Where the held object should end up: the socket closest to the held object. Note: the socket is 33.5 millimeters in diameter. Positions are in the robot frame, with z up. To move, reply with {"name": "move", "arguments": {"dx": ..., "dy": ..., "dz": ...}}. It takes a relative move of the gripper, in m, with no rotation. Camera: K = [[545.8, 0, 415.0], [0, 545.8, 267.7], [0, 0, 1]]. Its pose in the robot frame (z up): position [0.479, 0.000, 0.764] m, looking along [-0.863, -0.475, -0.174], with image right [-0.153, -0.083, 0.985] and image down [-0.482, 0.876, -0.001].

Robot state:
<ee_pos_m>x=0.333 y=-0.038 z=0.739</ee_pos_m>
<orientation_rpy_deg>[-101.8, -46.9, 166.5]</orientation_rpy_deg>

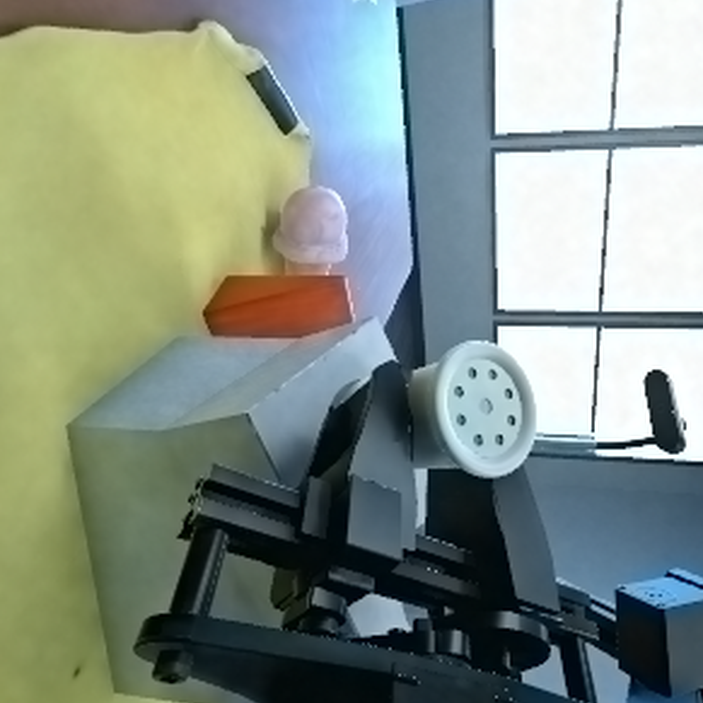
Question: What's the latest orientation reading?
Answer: [-101.8, -46.9, 166.5]
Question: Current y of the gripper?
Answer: -0.038 m
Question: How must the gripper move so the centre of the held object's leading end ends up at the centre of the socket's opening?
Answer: {"name": "move", "arguments": {"dx": -0.004, "dy": 0.002, "dz": -0.006}}
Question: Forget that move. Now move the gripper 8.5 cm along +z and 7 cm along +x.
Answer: {"name": "move", "arguments": {"dx": 0.070, "dy": 0.000, "dz": 0.085}}
